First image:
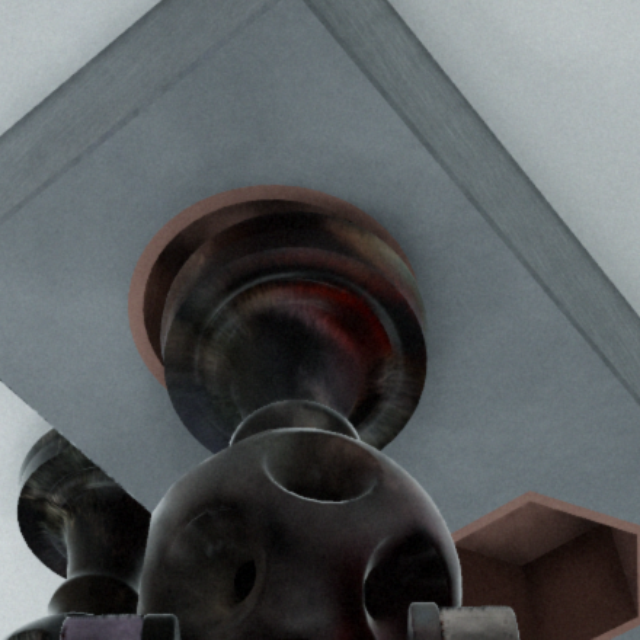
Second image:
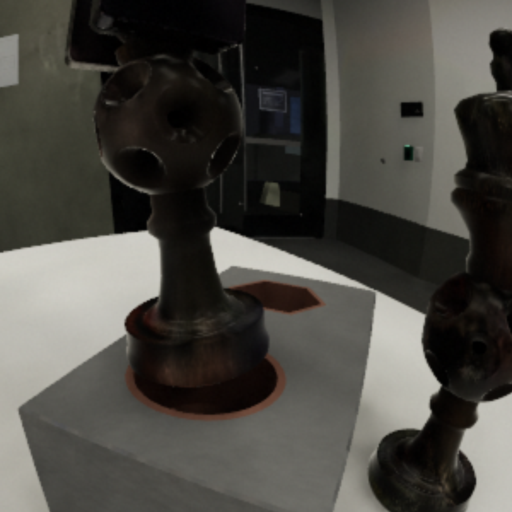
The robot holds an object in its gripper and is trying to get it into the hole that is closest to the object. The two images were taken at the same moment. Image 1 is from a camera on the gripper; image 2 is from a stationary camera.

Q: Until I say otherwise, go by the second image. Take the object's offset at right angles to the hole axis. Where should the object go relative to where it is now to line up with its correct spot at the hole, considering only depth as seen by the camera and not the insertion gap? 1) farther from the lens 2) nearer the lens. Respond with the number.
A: 2
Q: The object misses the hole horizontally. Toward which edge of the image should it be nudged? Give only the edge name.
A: right
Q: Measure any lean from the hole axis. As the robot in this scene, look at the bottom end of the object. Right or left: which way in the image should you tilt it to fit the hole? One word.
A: left
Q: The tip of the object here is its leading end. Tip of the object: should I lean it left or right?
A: Left.
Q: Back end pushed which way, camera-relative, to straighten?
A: Away from the camera.
